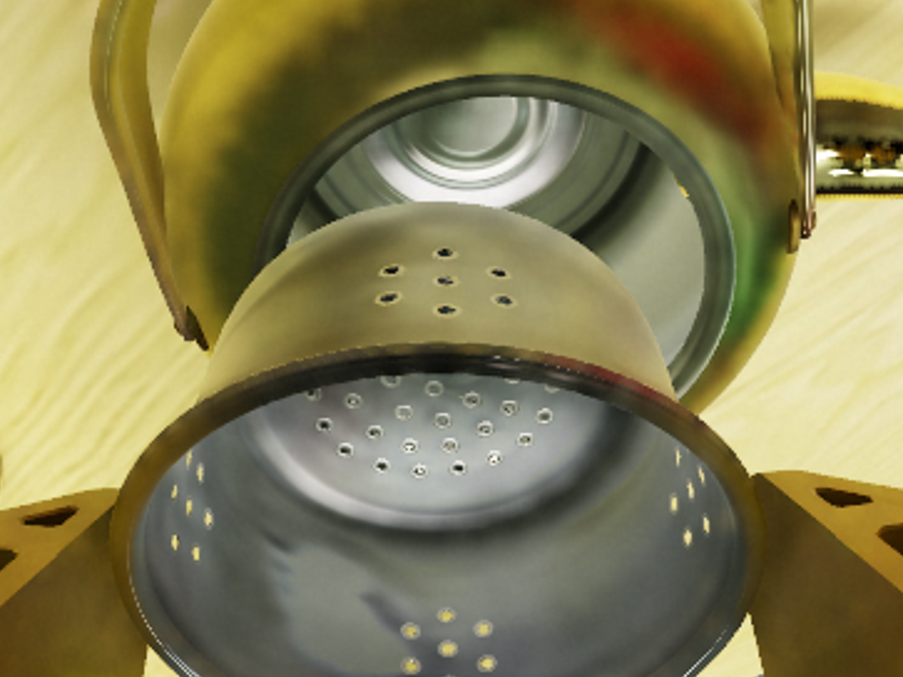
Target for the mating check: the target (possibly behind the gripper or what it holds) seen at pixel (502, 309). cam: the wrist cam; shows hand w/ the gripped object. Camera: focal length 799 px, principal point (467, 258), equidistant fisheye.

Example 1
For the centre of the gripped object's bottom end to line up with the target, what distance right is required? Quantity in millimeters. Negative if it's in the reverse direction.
11

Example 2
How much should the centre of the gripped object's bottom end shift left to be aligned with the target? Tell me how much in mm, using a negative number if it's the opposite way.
-11

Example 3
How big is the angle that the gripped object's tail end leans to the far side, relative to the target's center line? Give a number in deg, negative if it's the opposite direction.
-4

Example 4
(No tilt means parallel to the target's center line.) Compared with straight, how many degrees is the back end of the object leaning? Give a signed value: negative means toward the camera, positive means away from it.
-4°

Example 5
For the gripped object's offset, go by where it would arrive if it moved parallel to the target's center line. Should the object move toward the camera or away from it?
toward

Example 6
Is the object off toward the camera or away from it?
away
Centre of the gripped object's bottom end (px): (436, 386)
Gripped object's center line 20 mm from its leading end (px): (438, 479)
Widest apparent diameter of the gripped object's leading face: 397 px
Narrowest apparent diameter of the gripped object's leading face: 317 px
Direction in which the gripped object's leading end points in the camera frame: [-0.05, -0.48, 0.88]

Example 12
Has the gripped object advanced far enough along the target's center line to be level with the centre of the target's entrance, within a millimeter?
No
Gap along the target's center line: 14 mm
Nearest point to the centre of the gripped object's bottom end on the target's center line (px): (510, 363)
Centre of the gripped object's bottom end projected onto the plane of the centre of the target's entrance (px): (434, 332)
